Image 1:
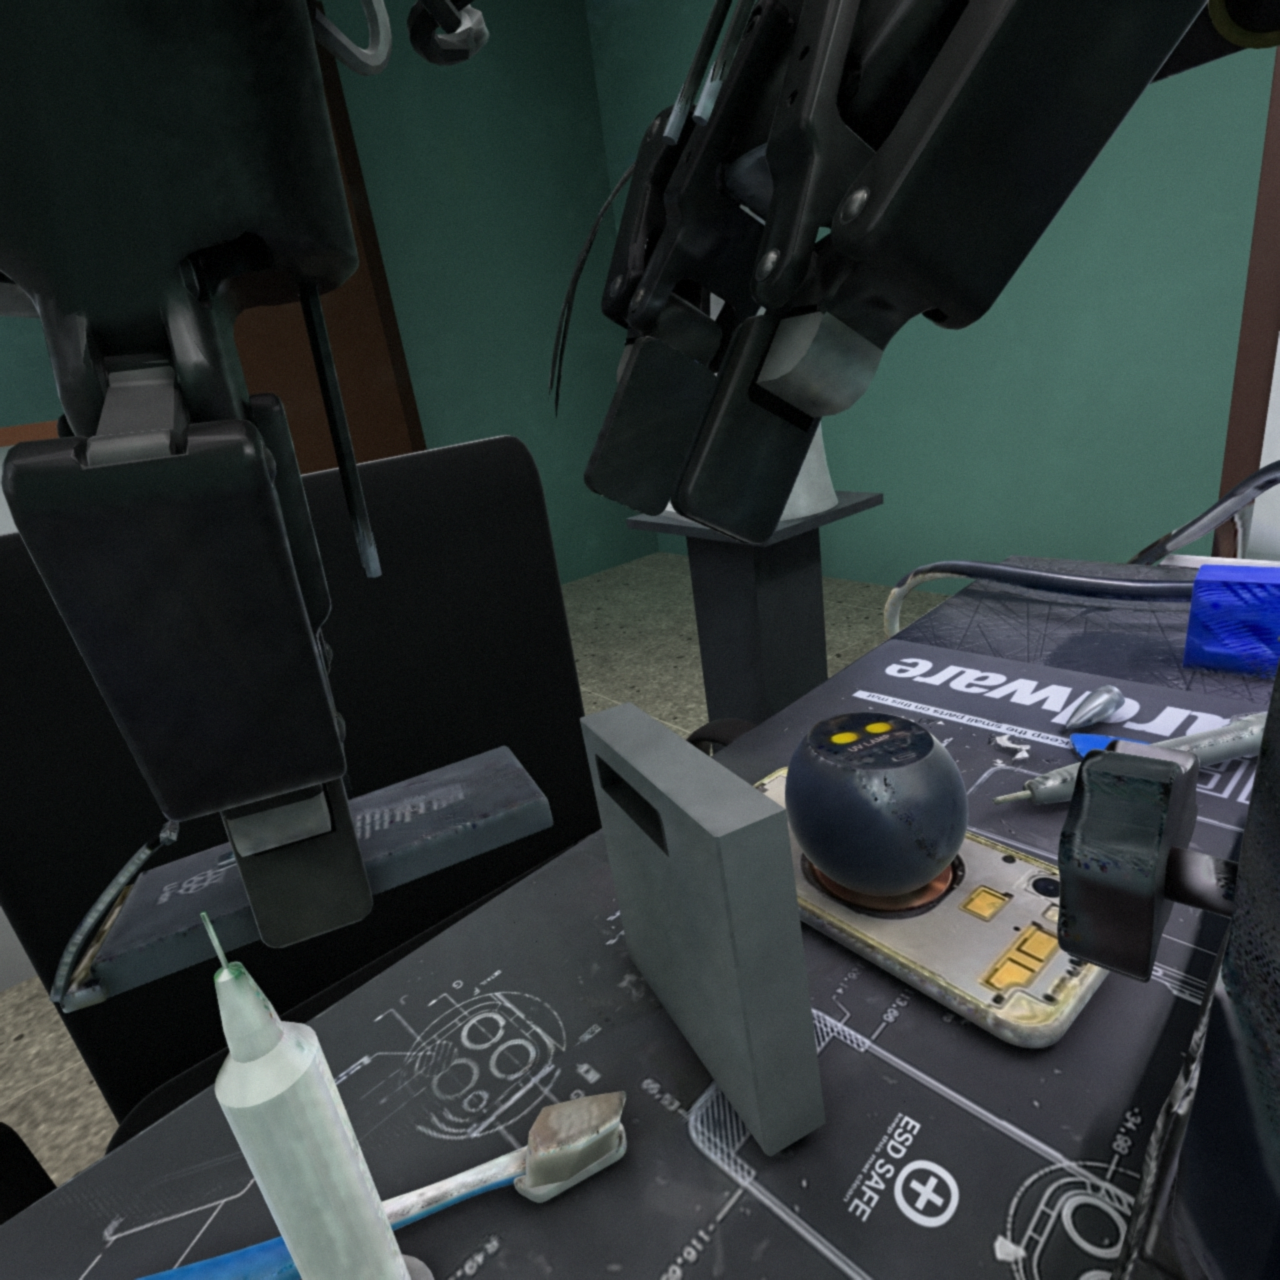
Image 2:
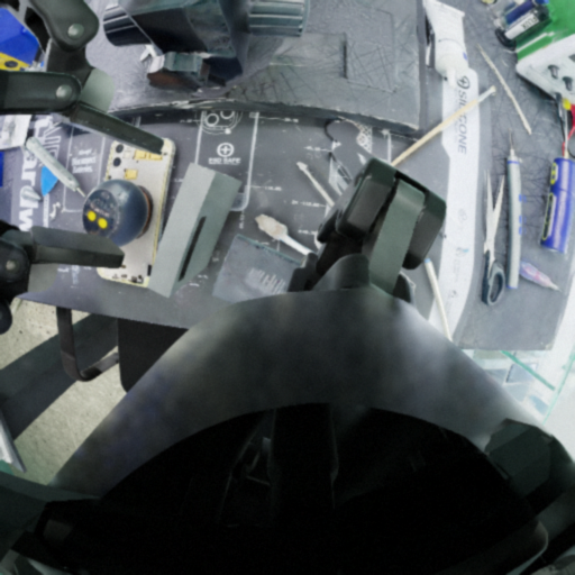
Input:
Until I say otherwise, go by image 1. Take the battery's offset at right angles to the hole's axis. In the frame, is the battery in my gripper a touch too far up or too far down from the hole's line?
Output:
up
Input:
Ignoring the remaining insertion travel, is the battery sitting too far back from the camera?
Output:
No.
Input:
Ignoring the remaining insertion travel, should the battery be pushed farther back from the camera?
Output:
Yes.
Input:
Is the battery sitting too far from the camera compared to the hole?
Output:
No
